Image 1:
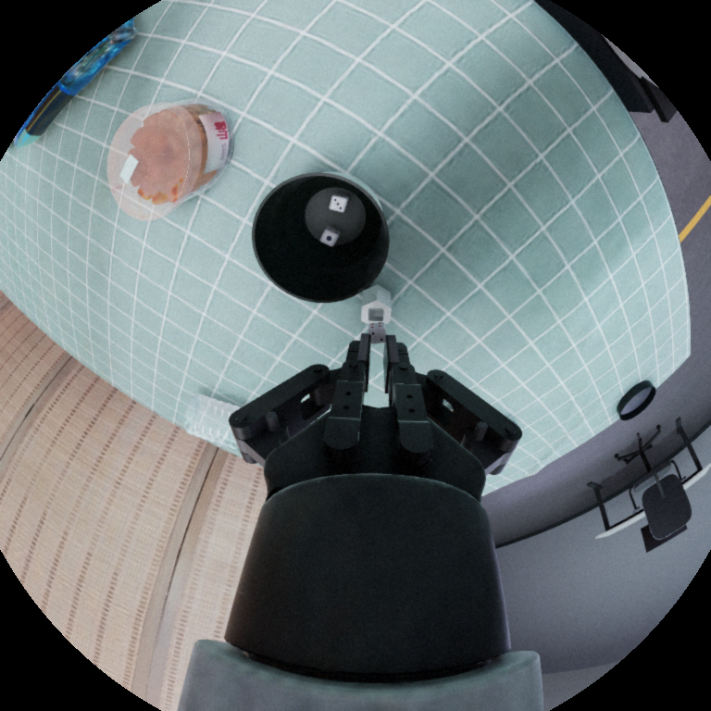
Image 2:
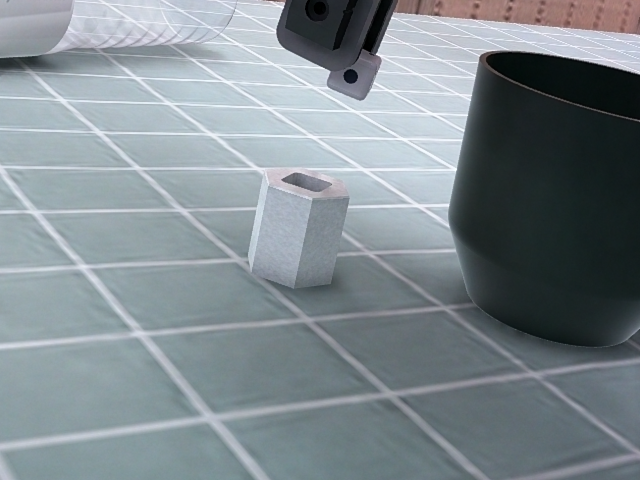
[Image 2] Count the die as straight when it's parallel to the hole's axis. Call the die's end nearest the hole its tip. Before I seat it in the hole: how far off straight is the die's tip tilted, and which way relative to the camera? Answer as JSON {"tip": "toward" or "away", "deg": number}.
{"tip": "away", "deg": 3}
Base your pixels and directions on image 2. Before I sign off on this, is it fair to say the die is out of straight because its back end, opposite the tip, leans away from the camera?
No
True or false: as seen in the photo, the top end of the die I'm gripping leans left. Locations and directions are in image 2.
False
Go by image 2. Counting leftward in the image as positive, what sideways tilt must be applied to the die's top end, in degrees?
9°
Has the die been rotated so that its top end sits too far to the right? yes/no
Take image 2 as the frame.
yes
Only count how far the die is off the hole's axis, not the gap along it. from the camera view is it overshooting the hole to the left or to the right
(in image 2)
to the right
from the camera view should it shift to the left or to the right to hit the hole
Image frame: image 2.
to the left
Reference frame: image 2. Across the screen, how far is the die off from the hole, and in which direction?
5.7 mm to the right
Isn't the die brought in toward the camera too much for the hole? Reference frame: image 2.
Yes
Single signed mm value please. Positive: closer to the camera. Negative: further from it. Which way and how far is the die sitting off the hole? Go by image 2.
3.1
